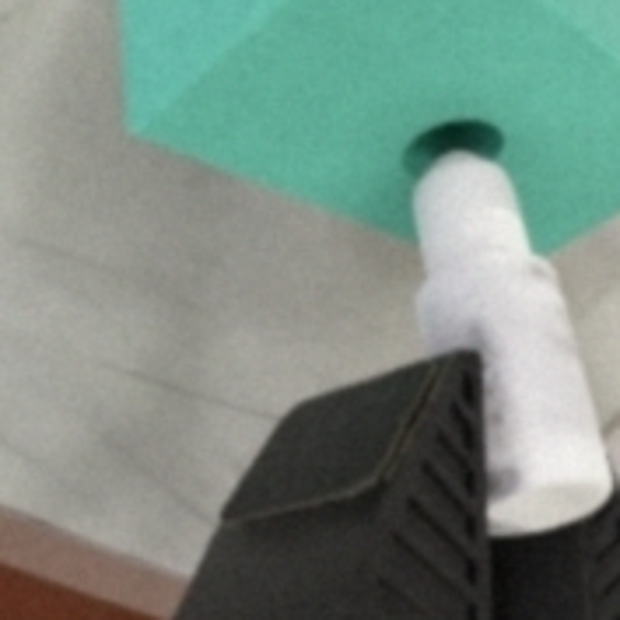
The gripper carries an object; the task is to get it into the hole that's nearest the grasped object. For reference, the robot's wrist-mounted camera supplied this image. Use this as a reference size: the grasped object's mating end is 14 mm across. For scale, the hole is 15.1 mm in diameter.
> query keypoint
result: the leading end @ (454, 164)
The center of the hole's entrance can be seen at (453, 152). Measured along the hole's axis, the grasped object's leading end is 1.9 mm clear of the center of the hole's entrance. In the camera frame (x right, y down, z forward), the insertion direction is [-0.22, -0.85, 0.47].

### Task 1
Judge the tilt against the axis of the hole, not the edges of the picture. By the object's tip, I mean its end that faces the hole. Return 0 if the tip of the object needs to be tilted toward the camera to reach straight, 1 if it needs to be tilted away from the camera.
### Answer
0
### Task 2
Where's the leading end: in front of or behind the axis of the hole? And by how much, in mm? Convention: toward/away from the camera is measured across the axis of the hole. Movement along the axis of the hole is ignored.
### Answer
0 mm
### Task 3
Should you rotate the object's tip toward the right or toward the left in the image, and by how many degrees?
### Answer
Toward the left, 2°
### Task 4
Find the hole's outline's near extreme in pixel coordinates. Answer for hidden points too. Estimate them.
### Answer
(444, 123)
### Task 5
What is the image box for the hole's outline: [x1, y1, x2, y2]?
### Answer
[401, 120, 504, 182]
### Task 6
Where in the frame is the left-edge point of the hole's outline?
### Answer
(402, 167)
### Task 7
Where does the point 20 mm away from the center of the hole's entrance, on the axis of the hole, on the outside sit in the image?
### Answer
(488, 274)
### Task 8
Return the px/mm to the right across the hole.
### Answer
7.0
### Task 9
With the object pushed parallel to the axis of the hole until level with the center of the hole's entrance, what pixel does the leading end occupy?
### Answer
(451, 153)
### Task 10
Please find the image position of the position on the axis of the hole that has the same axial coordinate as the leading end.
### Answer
(456, 163)
